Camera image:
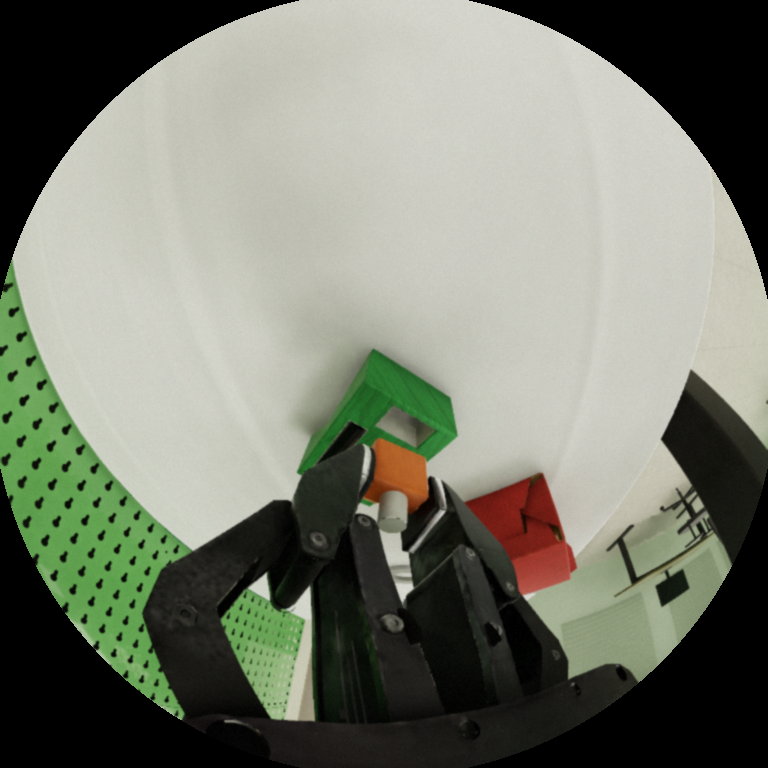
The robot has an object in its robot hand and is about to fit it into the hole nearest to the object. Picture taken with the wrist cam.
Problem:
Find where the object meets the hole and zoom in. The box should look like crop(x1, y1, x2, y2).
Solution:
crop(280, 370, 490, 580)
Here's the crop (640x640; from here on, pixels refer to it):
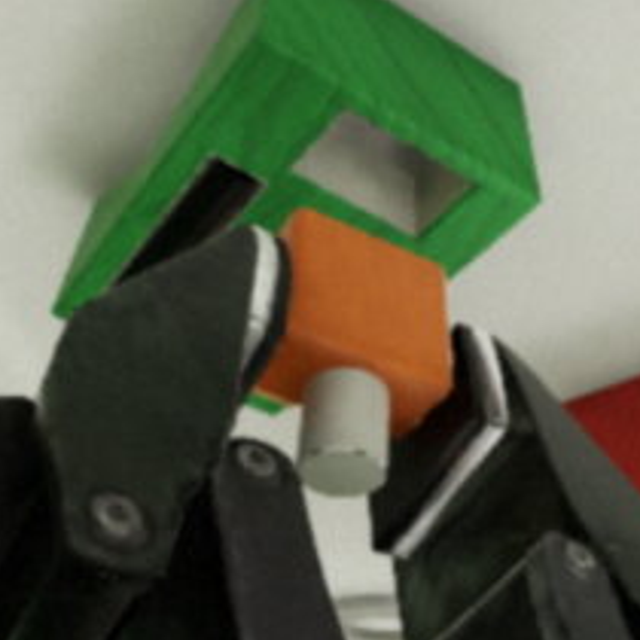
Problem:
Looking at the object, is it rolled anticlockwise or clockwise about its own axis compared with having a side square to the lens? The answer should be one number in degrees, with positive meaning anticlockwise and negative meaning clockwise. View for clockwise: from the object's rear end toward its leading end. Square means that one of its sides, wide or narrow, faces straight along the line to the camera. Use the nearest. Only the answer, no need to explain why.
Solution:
-26
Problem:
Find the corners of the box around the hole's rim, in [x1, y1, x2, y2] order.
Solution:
[287, 108, 477, 241]
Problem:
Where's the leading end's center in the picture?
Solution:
(353, 262)
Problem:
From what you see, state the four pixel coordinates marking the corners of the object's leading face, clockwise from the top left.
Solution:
(300, 198), (448, 262), (401, 319), (260, 261)
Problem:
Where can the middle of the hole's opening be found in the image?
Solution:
(383, 179)
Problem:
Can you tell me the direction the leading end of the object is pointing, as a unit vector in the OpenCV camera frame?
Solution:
[0.07, -0.44, 0.90]
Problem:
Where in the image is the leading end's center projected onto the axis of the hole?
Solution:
(379, 282)
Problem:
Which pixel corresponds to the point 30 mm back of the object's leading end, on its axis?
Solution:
(343, 432)
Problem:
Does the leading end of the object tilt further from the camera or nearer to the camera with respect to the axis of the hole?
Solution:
Further
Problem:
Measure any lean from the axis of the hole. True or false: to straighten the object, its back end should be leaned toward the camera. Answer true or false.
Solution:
false
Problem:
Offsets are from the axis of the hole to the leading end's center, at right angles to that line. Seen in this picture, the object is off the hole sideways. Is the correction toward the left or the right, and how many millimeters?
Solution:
Toward the right, 3.7 mm
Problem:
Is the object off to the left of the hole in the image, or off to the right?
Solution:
It's off to the left.
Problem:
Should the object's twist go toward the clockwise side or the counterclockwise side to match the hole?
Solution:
clockwise
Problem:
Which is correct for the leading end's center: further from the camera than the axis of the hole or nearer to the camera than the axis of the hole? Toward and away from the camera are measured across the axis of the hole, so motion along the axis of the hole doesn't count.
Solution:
Nearer
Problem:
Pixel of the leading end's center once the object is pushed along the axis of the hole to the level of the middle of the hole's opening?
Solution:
(360, 160)
